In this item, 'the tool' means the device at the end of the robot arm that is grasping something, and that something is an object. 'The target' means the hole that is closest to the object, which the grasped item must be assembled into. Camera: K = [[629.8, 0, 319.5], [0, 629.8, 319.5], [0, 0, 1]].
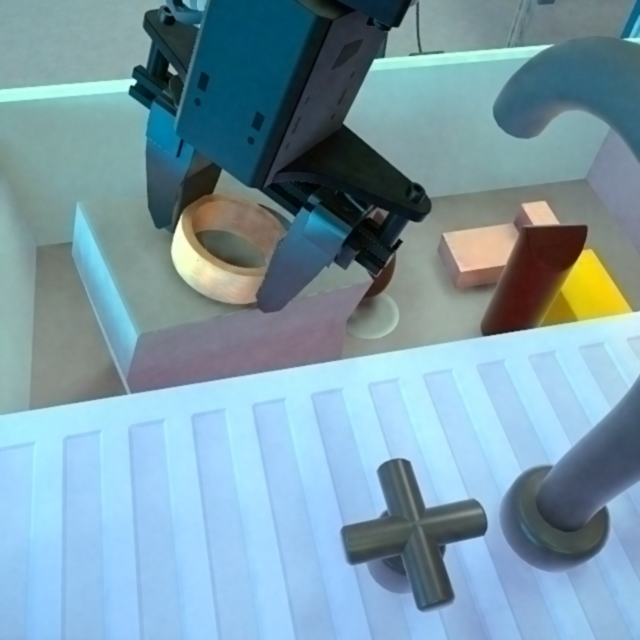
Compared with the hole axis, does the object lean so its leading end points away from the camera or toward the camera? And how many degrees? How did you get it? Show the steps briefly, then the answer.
Leading end at (225, 261)
10 mm back along its center line: (233, 242)
If it were straight, that would be at (232, 243)
The difference has a component of 1.4 px away from the camera
At about 2.01 px/mm, that's 1.4 / 2.01 = 0.7 mm
Its back end leans asin(0.7 / 10) = 4° that way, so its leading end points toward the camera
Answer: Toward, 4°
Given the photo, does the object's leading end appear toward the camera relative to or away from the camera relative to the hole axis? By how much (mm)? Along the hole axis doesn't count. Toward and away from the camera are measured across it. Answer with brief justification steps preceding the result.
Leading end at (225, 261), hole at (254, 240)
Gap along the axis ≈ 1.6 mm
Pushed straight in, it lands at (224, 264)
Its miss has a component of 34.1 px toward the camera
Scale that way ≈ 1.9 px/mm
Offset = 34.1 / 1.9 = 17.9 mm
Answer: Toward, 17.9 mm
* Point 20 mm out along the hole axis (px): (270, 203)
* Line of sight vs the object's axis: 47°
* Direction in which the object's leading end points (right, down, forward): [-0.39, 0.61, 0.69]
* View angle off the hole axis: 46°
